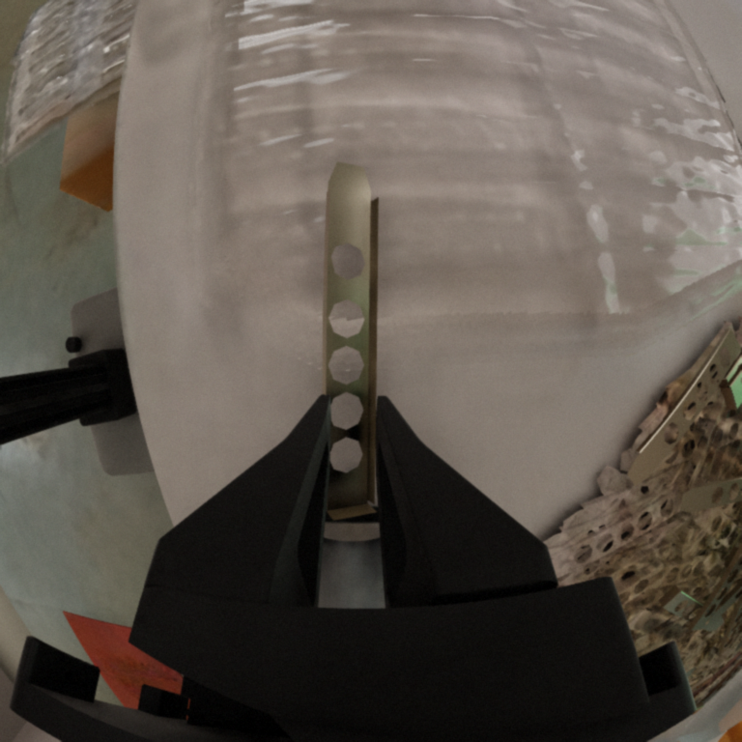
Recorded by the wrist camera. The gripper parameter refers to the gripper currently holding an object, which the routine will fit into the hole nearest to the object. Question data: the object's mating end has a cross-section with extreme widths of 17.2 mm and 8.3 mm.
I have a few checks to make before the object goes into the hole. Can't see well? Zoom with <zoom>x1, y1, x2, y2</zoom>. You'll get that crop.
<zoom>210, 350, 470, 610</zoom>
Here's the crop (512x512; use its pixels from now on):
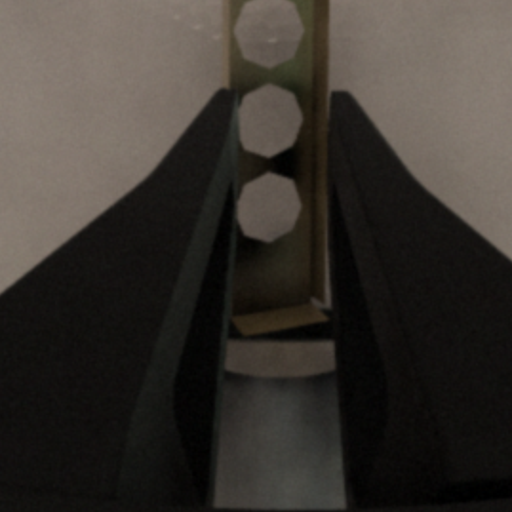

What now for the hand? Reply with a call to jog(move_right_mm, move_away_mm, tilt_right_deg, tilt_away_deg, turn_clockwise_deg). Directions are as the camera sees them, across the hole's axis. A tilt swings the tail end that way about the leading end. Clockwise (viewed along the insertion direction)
jog(0.2, -0.6, -1, 0, 24)

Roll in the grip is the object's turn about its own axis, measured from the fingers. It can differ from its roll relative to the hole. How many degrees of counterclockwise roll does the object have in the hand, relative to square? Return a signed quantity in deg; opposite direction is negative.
24
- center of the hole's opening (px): (279, 324)
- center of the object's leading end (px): (278, 318)
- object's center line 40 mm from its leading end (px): (281, 89)
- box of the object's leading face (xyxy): [226, 302, 328, 334]
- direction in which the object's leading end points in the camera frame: [-0.02, 1.00, 0.09]

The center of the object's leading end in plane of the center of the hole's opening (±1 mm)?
yes
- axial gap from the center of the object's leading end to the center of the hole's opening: 0.0008 m
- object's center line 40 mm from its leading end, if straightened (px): (278, 89)
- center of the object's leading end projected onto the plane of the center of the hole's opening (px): (278, 322)
